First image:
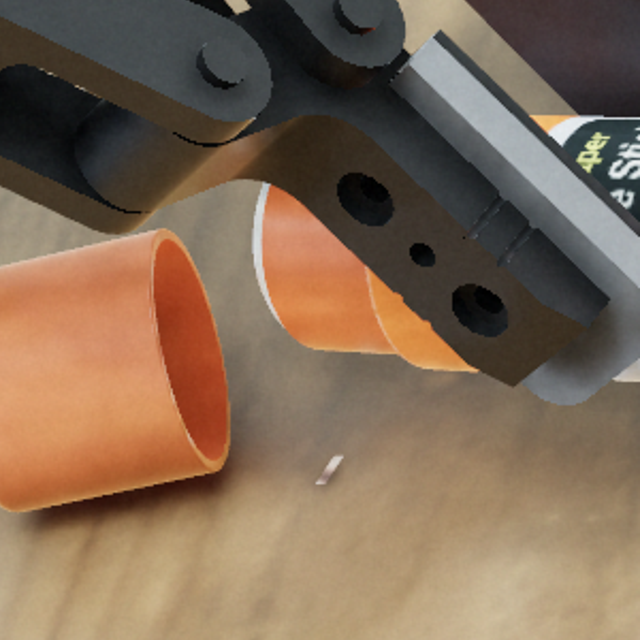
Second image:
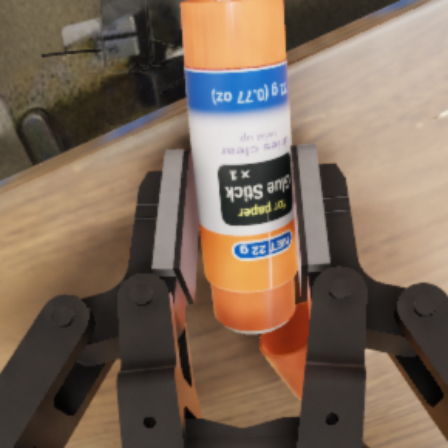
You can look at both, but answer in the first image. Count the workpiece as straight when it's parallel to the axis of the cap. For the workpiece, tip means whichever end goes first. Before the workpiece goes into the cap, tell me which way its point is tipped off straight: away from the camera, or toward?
Away
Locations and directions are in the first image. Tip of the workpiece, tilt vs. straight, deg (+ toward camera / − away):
-23°
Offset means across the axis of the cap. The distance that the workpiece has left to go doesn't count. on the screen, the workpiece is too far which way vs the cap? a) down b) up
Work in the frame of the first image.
b
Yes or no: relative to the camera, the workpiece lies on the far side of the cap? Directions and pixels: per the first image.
Yes
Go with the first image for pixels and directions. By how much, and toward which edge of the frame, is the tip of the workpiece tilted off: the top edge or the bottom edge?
13° toward the top edge
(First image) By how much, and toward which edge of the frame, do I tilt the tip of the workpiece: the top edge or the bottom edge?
13° toward the bottom edge
